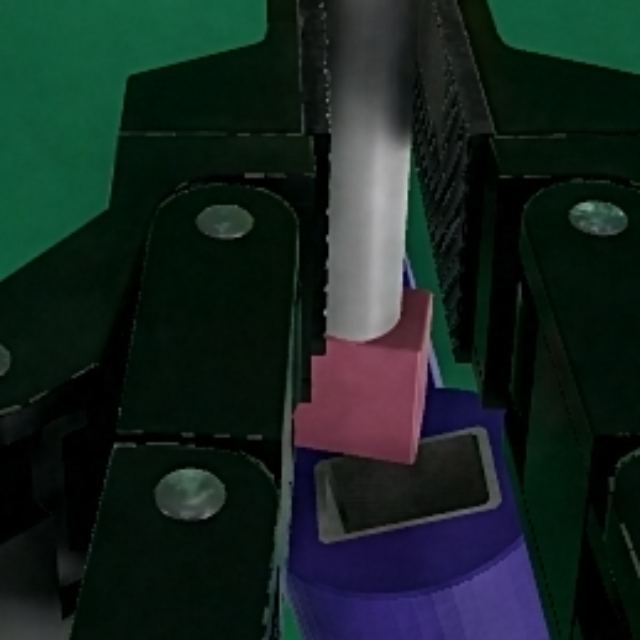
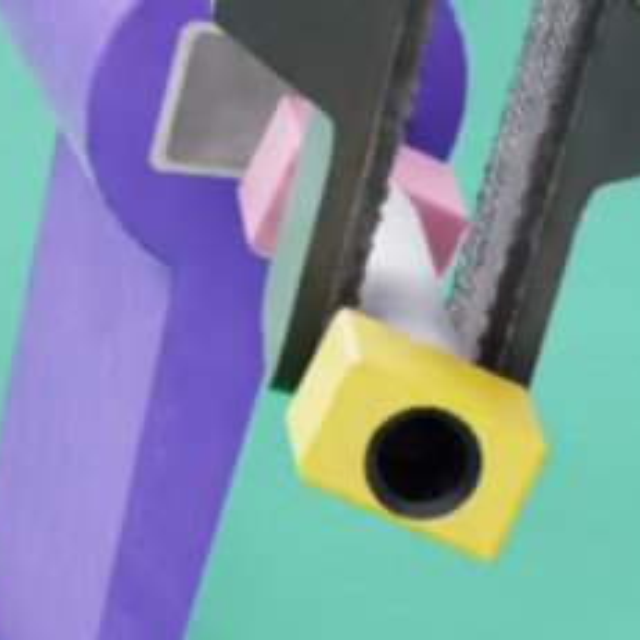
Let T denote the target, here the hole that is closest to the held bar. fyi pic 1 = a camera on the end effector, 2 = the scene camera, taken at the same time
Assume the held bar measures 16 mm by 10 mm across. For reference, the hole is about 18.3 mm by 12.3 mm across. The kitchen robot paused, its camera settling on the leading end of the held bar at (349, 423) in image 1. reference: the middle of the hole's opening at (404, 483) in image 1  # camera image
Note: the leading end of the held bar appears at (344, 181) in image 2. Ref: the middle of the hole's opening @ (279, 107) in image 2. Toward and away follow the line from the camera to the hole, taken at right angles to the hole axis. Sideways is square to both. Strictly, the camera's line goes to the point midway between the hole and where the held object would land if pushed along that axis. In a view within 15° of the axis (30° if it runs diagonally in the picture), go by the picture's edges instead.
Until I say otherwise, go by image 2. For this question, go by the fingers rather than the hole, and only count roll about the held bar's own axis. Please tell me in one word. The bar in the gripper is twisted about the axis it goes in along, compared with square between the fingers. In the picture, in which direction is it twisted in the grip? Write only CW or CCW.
CW
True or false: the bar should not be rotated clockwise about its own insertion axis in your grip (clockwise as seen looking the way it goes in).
True
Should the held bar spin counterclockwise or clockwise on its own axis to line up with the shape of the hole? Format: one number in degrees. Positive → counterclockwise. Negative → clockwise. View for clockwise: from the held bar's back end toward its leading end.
14
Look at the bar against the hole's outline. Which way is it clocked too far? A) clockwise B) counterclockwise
A
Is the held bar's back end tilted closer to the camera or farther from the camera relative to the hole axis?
closer
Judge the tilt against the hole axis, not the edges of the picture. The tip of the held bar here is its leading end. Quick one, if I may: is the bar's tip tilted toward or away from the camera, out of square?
Away
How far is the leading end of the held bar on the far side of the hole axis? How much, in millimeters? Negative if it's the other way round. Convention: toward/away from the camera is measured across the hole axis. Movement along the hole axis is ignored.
5
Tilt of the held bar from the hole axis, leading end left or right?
right
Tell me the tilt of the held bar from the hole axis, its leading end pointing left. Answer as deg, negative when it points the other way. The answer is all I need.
-5
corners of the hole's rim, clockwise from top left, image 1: (324, 464), (476, 431), (491, 503), (329, 537)
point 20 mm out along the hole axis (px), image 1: (362, 344)
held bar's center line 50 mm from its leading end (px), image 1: (363, 66)
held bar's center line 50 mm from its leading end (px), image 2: (389, 340)
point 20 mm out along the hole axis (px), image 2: (346, 208)
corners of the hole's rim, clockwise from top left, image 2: (195, 30), (397, 52), (362, 182), (162, 161)
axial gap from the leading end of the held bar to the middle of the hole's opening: 8 mm
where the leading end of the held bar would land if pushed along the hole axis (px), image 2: (319, 142)
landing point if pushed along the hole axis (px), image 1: (365, 474)
